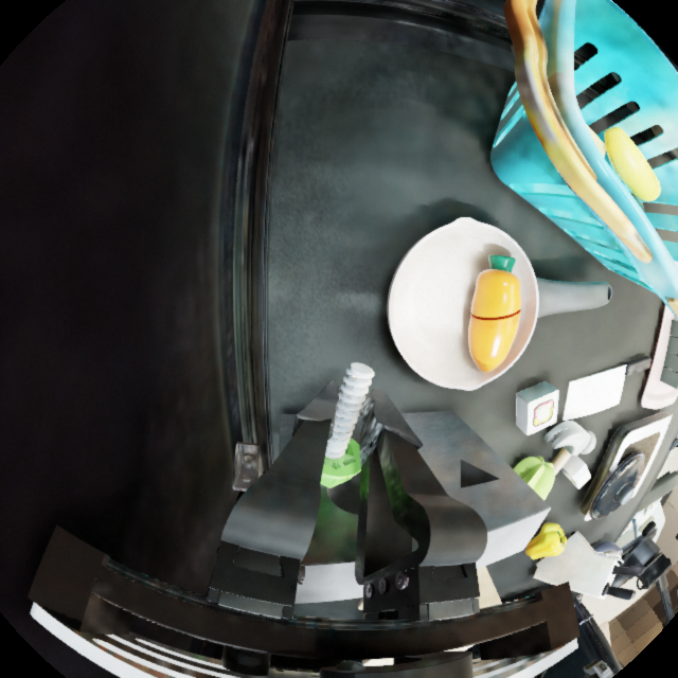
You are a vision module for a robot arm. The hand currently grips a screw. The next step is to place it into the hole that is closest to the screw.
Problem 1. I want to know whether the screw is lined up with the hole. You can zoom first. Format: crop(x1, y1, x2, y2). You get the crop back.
crop(150, 320, 430, 600)
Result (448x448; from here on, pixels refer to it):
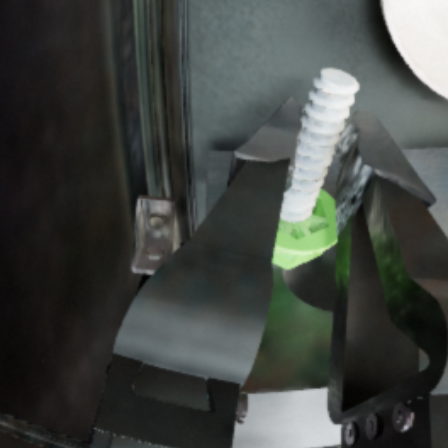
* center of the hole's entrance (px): x=336, y=273
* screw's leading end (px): x=281, y=238
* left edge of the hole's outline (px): x=283, y=266
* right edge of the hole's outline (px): x=390, y=278
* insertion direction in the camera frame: [-0.10, 0.96, 0.25]
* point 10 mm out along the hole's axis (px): x=341, y=251
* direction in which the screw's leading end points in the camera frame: [-0.26, 0.90, 0.35]
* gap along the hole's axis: 11.3 mm
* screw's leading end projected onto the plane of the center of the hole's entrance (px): x=279, y=263
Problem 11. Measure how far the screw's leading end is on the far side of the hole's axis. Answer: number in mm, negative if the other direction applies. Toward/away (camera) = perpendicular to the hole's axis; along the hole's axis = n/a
1.2
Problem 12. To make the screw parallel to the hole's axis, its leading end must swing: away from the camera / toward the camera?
toward
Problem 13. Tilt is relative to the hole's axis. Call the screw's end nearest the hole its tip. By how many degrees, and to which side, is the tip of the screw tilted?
10° to the left
